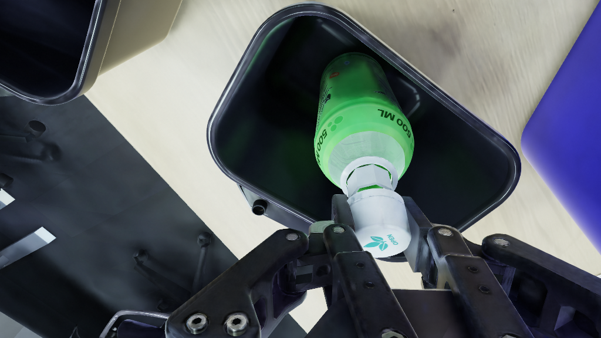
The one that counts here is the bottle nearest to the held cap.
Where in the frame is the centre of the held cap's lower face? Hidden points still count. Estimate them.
(373, 206)
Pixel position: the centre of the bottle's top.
(372, 201)
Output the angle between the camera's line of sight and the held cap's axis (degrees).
54
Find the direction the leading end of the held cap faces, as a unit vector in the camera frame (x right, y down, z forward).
[0.04, -0.73, 0.68]
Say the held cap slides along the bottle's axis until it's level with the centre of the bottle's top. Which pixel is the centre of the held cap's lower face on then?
(372, 201)
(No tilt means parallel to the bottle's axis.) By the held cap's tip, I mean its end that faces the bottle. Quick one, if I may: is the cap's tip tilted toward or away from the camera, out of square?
Toward
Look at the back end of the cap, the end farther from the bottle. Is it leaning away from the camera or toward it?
Away
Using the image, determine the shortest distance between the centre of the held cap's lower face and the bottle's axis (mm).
0.1
